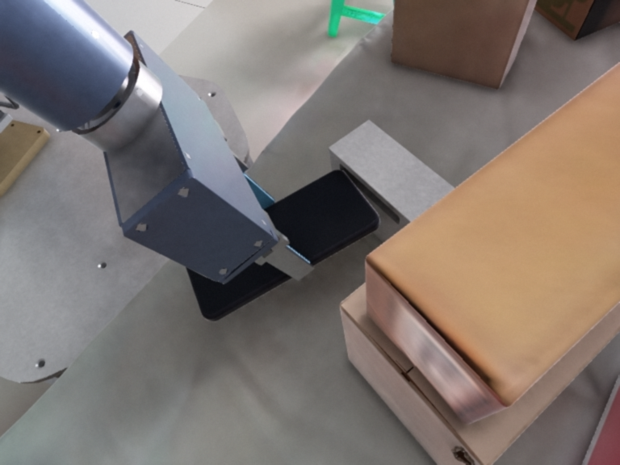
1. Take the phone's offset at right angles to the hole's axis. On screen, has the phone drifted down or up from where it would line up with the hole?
Up

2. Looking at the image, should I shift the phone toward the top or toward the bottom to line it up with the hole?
Shift it toward the bottom of the image.

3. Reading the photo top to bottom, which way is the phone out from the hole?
Toward the top

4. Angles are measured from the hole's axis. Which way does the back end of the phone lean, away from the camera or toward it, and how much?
Away from the camera, 9 degrees.

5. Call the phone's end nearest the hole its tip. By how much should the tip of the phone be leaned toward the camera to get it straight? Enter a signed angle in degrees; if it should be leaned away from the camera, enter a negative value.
-9°

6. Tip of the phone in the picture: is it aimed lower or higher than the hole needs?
lower

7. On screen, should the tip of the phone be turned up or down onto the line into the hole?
up

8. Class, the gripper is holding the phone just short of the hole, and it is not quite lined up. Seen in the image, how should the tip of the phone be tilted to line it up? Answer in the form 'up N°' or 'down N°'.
up 7°
